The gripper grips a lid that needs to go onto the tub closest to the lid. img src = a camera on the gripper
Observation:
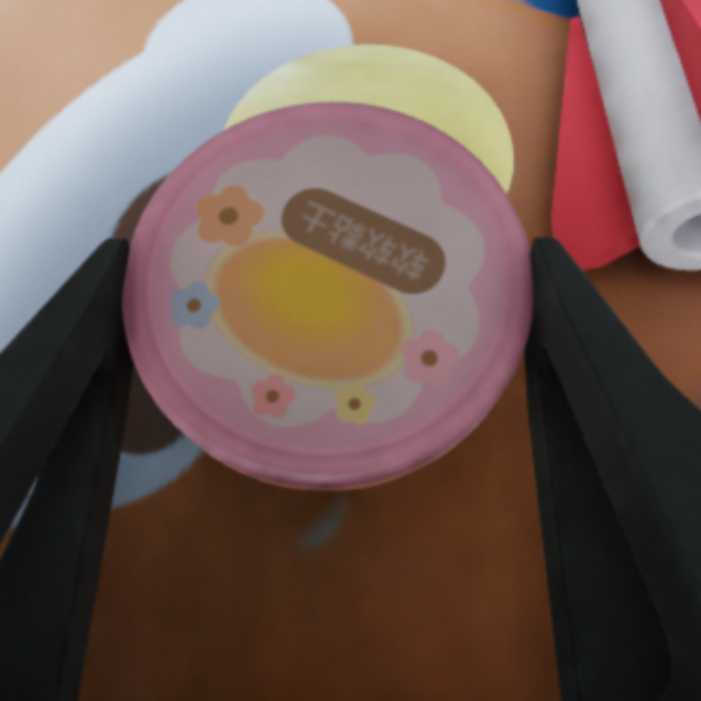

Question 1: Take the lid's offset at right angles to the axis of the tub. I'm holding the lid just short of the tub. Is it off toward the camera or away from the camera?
It's off toward the camera.
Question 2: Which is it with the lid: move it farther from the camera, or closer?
Move it farther from the camera, 32.2 mm.
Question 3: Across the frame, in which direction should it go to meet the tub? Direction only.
right
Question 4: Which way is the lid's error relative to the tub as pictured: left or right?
Left
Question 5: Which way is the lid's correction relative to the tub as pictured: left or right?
Right
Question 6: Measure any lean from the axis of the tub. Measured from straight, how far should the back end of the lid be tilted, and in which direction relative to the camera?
7°, away from the camera
